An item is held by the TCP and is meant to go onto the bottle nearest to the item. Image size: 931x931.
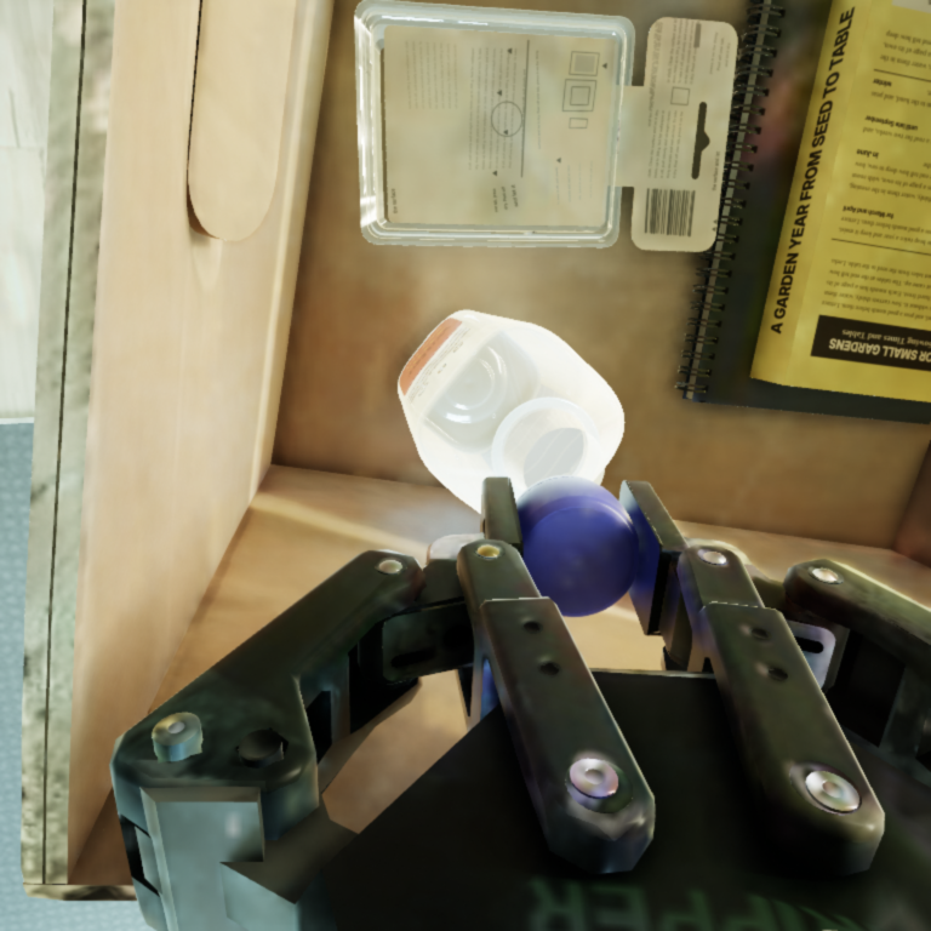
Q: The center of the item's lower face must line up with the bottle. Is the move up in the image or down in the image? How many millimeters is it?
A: up, 11.7 mm

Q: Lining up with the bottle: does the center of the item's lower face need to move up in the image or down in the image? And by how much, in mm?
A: up, 11.7 mm

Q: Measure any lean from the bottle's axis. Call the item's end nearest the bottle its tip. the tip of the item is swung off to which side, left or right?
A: right

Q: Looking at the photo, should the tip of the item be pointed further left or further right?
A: It should be pointed further left.

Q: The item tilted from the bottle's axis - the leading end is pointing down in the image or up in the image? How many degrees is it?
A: down, 3°

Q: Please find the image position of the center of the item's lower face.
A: [563, 529]

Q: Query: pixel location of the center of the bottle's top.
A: [564, 469]

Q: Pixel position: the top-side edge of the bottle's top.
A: [566, 427]

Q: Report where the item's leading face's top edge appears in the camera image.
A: [565, 473]

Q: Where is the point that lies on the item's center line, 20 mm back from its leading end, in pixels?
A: [576, 557]

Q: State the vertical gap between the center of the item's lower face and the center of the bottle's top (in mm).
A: 14.8 mm

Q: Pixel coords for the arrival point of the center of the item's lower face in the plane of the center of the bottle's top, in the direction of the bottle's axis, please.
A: [547, 511]

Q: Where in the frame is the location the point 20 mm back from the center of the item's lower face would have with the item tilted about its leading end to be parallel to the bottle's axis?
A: [589, 560]

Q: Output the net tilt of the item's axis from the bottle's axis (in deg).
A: 9°
